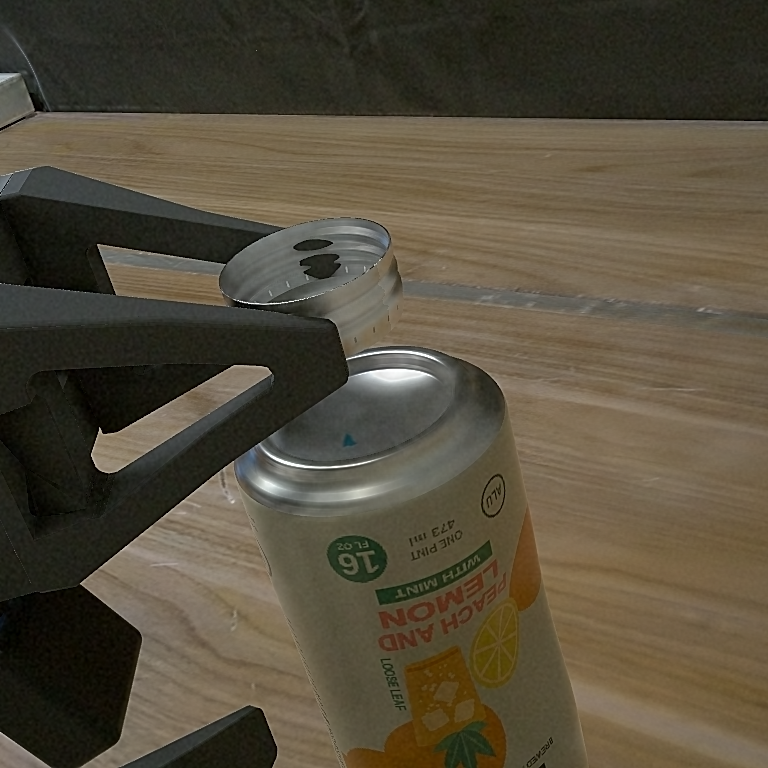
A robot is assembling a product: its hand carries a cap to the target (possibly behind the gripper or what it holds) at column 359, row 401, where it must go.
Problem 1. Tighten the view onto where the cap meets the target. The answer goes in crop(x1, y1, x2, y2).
crop(130, 170, 540, 580)
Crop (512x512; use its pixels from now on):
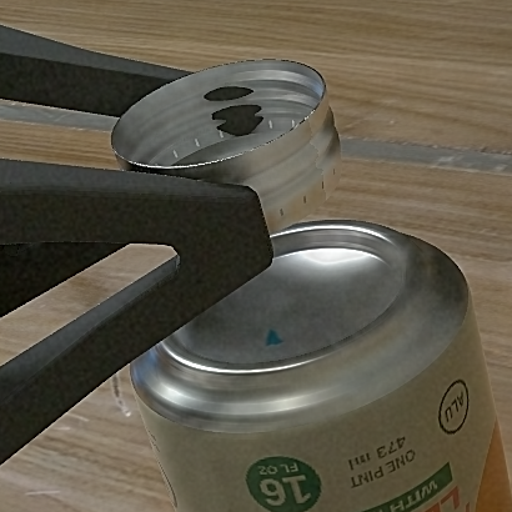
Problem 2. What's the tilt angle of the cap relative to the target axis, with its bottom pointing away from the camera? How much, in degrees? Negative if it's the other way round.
1
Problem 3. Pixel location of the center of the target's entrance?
(286,289)
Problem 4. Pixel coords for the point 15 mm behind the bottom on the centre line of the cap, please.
(220,120)
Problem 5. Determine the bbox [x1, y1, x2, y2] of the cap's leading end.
[142, 141, 343, 251]
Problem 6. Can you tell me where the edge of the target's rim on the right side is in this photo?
(401,255)
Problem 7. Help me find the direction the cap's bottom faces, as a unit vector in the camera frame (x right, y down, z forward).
[0.23, 0.83, 0.51]
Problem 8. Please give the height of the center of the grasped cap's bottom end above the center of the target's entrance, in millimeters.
21.8 mm
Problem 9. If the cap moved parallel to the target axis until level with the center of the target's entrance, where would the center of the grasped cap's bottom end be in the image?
(272,294)
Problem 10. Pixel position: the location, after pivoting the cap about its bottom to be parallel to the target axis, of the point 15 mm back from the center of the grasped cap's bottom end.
(220,119)
